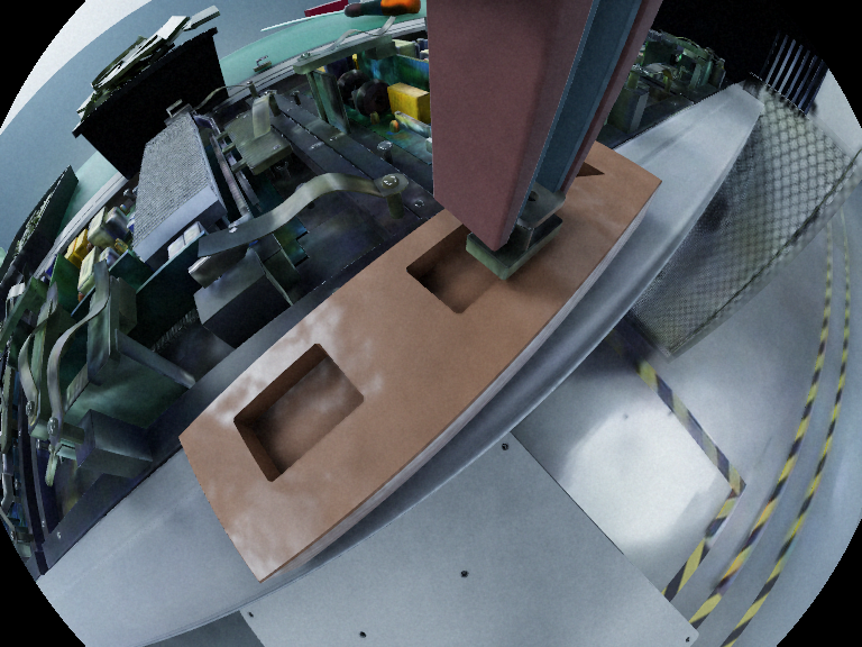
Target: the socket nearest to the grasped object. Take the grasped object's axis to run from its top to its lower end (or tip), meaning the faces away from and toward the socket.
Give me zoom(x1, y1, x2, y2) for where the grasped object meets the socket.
zoom(290, 100, 660, 470)
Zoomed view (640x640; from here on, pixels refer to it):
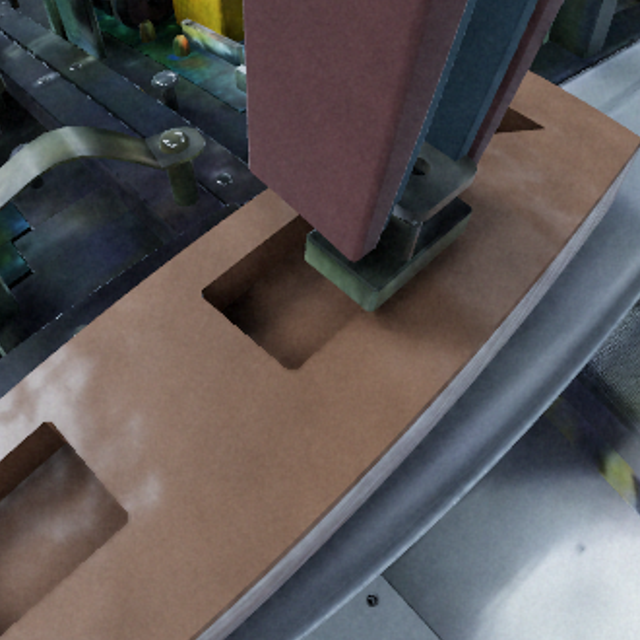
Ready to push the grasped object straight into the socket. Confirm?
No. Tilt the grasped object's top 3° left, pivoting on its lower end. Move the grasped object 10.3 mm left and 5.1 mm to the near side. Then push it straight in.
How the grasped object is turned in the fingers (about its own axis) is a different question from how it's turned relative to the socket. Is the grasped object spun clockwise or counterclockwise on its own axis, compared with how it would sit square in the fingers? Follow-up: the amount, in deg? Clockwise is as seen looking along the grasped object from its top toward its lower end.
counterclockwise, 1°
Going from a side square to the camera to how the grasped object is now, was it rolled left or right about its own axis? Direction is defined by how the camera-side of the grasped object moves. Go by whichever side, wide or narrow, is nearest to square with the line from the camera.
left
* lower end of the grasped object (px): [388, 242]
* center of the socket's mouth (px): [315, 270]
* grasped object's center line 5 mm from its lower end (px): [394, 219]
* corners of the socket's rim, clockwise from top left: [197, 293], [332, 189], [425, 251], [292, 373]
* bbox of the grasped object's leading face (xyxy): [302, 183, 466, 314]
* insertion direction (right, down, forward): [0.08, 0.45, 0.89]
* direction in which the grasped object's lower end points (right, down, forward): [0.04, 0.43, 0.90]
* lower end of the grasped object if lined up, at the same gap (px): [315, 259]
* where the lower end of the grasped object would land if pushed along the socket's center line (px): [386, 252]
